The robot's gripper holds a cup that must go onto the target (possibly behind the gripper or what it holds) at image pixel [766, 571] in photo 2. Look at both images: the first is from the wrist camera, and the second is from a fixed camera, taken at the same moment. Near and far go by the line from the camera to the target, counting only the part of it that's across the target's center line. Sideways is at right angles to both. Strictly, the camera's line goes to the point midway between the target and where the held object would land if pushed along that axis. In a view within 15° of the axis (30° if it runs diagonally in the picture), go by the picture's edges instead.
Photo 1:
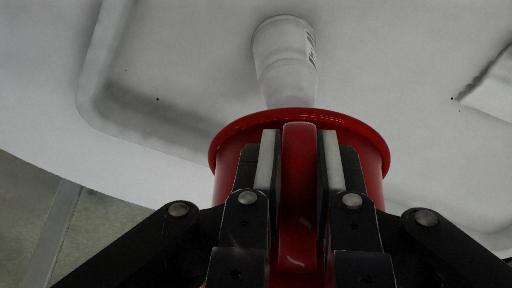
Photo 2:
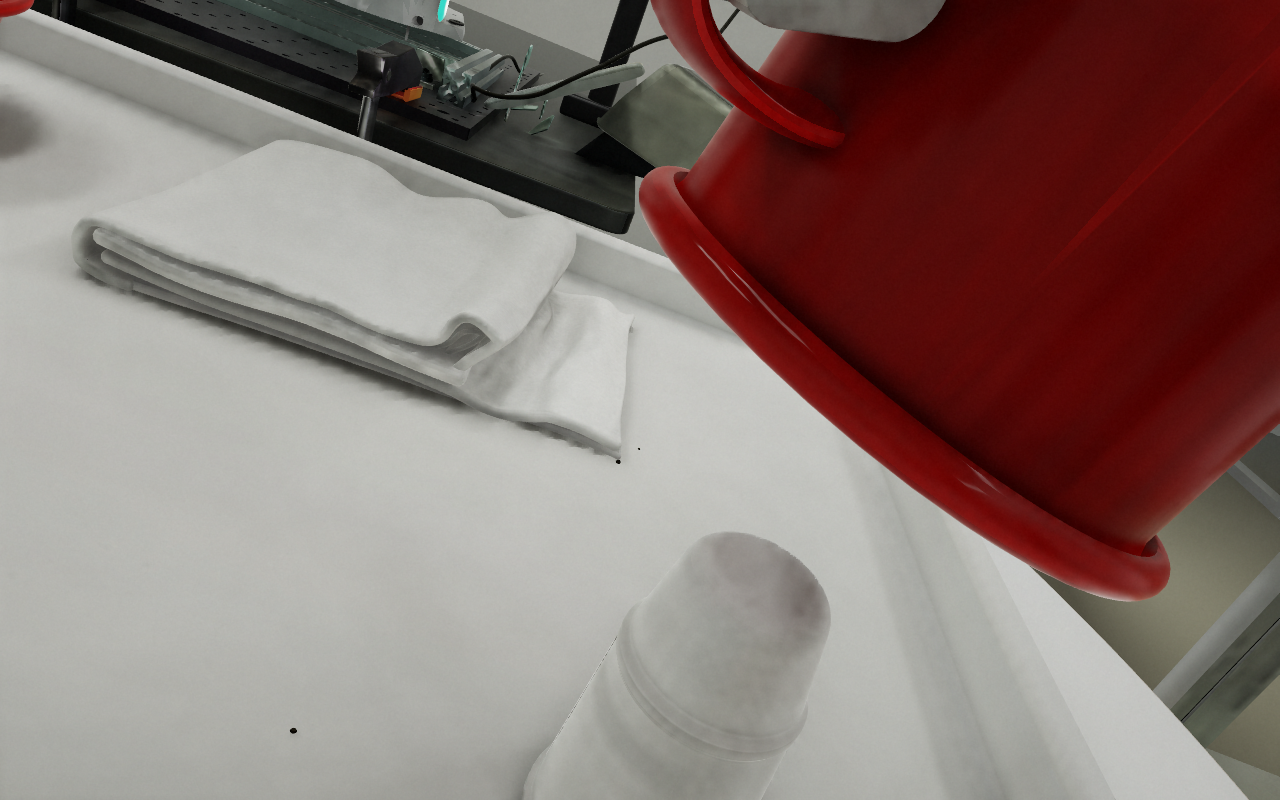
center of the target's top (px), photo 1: [291, 109]
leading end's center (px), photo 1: [297, 159]
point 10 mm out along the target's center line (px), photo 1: [292, 120]
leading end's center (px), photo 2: [879, 371]
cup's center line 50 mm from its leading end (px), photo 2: [1134, 78]
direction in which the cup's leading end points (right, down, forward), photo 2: [-0.55, 0.75, 0.37]
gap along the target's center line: 40.9 mm
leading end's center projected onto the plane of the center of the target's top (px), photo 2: [767, 570]
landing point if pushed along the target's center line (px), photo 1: [291, 109]
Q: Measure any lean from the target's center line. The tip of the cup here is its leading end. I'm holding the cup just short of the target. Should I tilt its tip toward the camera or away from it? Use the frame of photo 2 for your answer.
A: Away from the camera.
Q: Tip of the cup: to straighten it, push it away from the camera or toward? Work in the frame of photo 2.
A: Away
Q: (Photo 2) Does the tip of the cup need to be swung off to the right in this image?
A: Yes.
